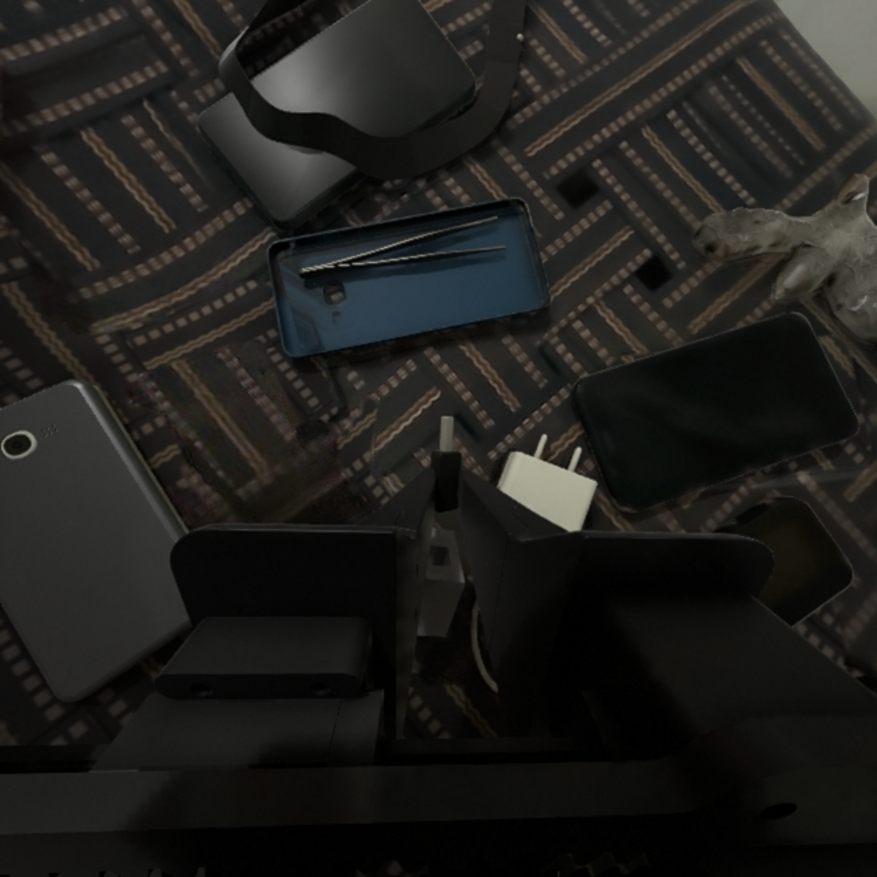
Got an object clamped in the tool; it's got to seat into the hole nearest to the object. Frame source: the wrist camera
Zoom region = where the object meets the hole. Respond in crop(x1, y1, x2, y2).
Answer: crop(320, 370, 550, 600)
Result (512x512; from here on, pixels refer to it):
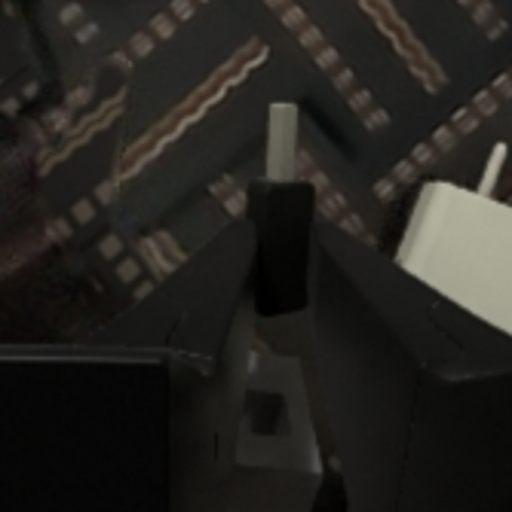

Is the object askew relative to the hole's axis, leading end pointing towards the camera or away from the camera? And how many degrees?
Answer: towards, 11 degrees

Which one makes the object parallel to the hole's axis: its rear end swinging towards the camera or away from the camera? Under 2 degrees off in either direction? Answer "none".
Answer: towards

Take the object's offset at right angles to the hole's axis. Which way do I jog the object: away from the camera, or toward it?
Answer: toward

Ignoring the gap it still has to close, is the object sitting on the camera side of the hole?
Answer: No

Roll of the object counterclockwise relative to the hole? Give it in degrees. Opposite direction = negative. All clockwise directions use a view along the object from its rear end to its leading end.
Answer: +23

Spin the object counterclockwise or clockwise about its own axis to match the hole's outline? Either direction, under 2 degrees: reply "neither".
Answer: clockwise

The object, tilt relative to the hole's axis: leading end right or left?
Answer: right

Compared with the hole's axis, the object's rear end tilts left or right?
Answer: left

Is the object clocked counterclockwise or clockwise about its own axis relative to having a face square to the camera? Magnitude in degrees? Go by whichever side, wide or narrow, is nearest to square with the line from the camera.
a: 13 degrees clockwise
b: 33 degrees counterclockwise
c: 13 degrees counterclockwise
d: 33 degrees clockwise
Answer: b

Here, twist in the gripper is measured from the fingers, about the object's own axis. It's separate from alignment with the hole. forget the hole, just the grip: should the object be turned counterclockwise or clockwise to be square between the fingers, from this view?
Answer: clockwise

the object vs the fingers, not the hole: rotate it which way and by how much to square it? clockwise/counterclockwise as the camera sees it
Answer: clockwise, 28°
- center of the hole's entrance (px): (250, 410)
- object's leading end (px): (275, 309)
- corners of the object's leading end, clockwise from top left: (239, 307), (290, 297), (311, 311), (259, 321)
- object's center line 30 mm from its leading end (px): (283, 145)
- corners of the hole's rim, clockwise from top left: (210, 385), (285, 393), (292, 438), (211, 429)
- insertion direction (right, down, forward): [-0.23, 0.91, 0.35]
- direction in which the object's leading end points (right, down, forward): [-0.04, 0.99, 0.15]
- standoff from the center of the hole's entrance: 17 mm
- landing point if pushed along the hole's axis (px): (254, 380)
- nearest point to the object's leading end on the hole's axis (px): (272, 335)
